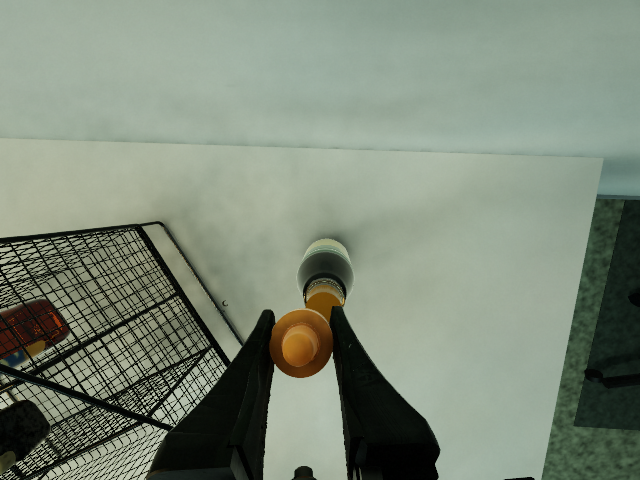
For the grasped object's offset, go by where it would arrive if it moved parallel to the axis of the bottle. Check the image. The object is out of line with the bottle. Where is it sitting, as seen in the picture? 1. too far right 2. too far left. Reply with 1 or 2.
2
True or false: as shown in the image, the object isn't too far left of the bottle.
False
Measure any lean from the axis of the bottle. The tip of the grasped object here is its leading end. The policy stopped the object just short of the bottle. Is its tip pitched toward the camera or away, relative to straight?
Its tip is pitched away from the camera.
